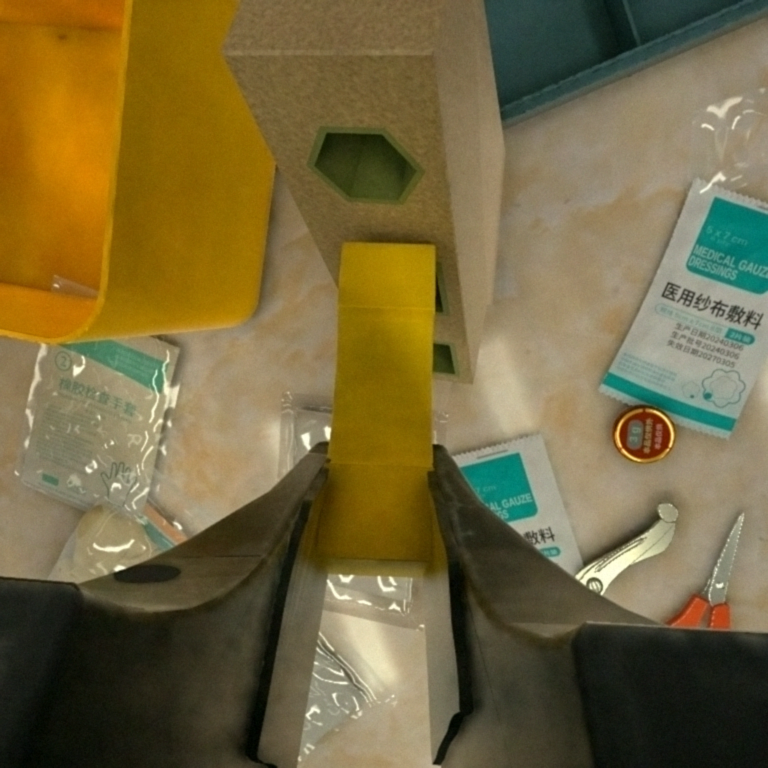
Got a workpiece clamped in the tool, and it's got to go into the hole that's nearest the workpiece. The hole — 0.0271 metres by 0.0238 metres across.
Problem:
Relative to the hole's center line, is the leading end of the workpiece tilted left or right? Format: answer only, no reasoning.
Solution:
left
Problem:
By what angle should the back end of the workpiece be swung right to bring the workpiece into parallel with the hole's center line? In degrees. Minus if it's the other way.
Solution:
-9
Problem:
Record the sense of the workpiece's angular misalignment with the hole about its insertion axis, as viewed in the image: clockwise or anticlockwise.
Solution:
clockwise
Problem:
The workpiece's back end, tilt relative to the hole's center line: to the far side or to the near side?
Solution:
near side
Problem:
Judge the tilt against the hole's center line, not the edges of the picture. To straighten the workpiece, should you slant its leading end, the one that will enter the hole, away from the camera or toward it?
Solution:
toward
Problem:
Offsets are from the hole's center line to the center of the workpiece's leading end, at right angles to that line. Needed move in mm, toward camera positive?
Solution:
-17.2 mm
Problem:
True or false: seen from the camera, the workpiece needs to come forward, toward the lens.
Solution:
False
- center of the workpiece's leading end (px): (388, 272)
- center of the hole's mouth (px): (400, 287)
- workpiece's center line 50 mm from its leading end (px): (380, 451)
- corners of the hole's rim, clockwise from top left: (352, 258), (434, 265), (443, 312), (371, 305)
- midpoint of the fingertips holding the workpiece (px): (382, 432)
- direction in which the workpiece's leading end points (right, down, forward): [0.04, -0.91, 0.42]
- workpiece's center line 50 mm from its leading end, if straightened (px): (345, 451)
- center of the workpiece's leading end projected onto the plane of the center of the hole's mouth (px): (393, 253)
